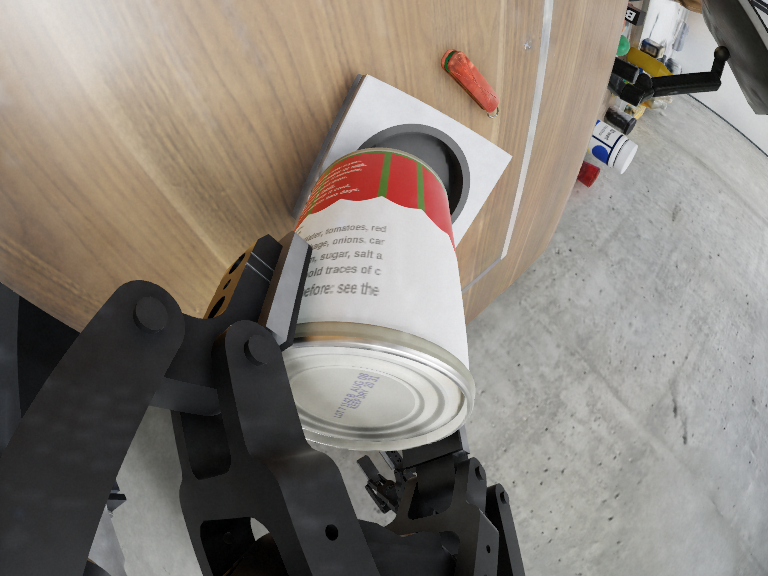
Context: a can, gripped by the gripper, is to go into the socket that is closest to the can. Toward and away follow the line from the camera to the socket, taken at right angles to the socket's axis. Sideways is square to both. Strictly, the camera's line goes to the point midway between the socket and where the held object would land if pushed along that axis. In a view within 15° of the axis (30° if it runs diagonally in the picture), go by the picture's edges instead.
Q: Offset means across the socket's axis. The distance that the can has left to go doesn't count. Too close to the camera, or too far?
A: Too close.
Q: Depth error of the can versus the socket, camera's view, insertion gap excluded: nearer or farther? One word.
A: nearer
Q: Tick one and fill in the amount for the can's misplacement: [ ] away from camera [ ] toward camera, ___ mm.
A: Toward camera, 12.2 mm
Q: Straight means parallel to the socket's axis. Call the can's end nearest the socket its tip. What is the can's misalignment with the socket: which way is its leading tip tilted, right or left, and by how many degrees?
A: Right, 15 degrees
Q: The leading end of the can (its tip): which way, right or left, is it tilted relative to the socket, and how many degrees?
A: Right, 15°
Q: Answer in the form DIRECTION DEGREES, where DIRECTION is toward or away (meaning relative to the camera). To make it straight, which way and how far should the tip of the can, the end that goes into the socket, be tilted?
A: away 4
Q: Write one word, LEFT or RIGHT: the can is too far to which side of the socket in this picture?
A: LEFT
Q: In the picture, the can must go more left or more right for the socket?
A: More right
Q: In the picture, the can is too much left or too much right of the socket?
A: Too much left
